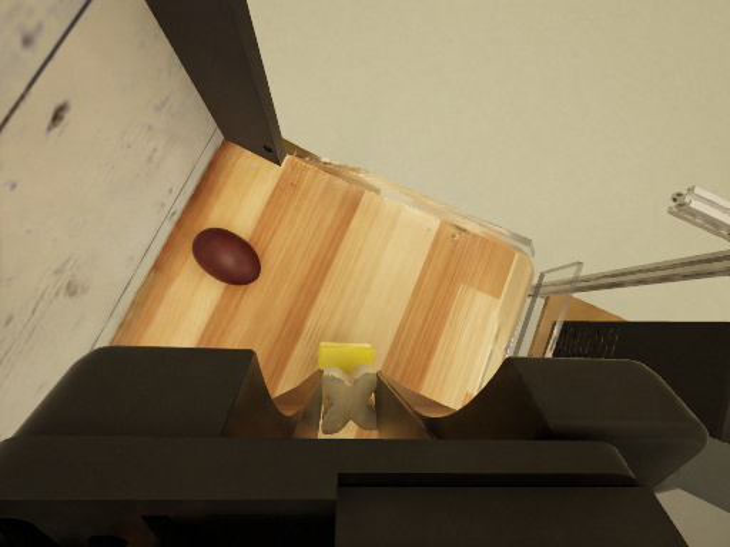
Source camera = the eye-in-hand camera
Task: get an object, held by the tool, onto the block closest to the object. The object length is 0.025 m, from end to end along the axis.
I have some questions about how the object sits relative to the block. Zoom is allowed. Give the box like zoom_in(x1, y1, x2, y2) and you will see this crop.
zoom_in(260, 290, 420, 450)
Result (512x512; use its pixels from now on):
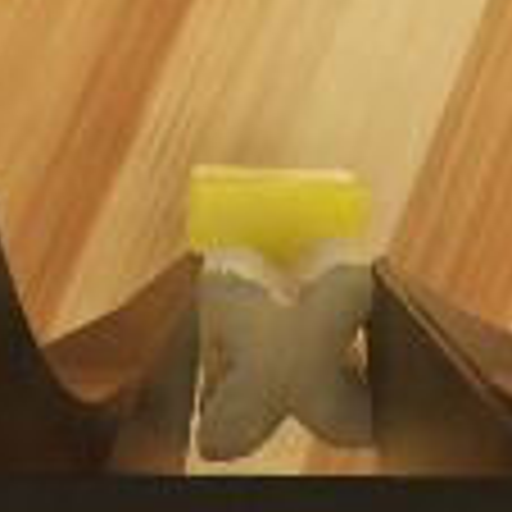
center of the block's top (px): (273, 275)
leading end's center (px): (280, 318)
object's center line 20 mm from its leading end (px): (286, 350)
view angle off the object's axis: 12 degrees
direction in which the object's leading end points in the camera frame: [-0.09, 0.12, 0.99]
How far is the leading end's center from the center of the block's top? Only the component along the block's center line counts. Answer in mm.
Hard to tell when looking along the axis: probably 0 to 8 mm. A side view would help.
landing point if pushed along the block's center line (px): (279, 314)
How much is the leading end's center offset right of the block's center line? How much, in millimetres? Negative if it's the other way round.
1
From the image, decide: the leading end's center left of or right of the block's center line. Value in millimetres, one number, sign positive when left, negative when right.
-1
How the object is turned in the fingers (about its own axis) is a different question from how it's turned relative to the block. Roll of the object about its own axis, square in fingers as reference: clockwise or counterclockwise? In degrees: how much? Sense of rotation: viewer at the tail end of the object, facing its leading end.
counterclockwise, 5 degrees
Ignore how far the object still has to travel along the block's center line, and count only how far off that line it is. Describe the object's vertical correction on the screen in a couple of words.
Move it up
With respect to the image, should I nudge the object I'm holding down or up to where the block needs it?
up
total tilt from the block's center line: 1 degree
